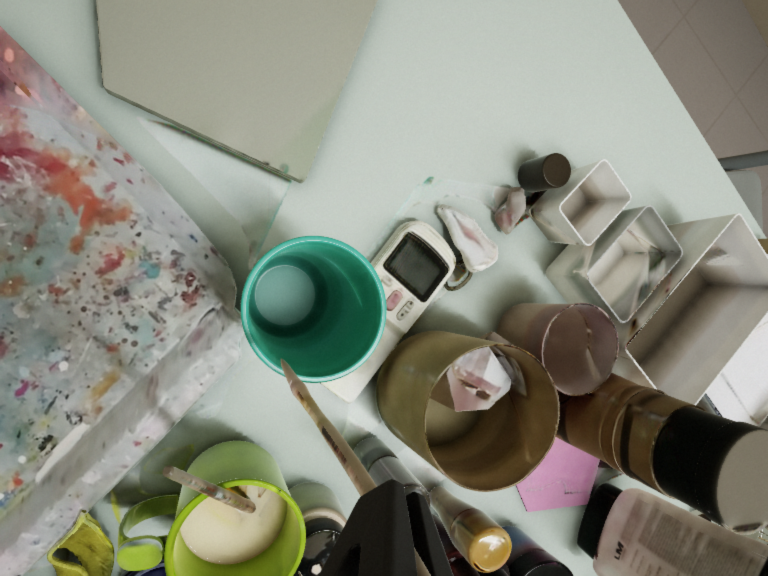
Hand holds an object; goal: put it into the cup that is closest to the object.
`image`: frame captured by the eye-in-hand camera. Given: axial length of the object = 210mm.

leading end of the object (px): (283, 361)
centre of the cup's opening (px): (316, 310)
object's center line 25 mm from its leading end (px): (290, 372)
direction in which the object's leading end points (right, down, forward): [-0.31, -0.08, 0.95]
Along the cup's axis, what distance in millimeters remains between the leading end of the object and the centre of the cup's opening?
Hard to tell when looking along the axis: probably 0 to 23 mm. A look from the side would help.
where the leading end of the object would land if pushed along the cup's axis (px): (280, 357)
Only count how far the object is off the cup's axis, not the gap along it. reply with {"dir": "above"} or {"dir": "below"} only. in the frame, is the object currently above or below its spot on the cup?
{"dir": "below"}
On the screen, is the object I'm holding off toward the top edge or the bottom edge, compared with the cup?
bottom
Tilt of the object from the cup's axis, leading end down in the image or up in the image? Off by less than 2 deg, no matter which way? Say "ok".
ok
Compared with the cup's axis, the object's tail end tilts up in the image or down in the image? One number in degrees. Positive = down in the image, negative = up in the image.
1.0
